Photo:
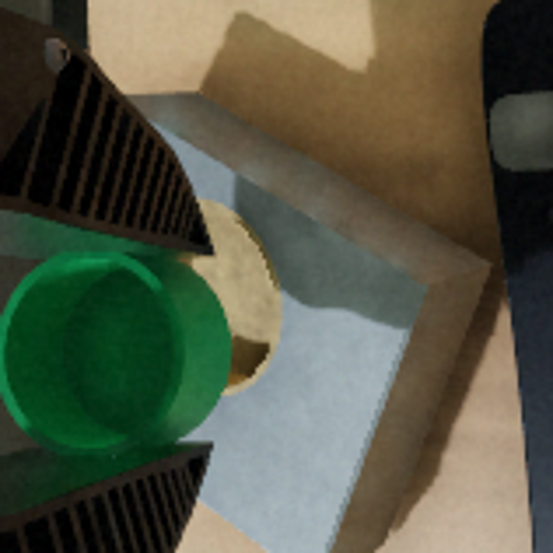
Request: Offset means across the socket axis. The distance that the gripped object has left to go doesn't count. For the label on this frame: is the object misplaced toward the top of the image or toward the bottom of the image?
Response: Bottom

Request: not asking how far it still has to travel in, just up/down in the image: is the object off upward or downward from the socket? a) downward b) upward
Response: a

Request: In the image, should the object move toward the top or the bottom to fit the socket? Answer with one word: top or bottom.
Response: top

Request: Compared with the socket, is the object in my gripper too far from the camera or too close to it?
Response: It's too close to the camera.

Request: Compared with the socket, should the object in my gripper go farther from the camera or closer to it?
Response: It should go farther from the camera.

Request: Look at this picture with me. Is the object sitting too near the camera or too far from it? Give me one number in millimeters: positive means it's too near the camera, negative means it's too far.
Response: +6.5 mm

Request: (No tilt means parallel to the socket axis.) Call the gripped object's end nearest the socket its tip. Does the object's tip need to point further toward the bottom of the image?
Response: No

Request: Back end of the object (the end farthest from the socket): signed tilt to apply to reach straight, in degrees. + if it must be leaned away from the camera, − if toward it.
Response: 17°

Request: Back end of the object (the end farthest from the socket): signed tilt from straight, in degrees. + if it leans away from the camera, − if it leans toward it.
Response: -17°
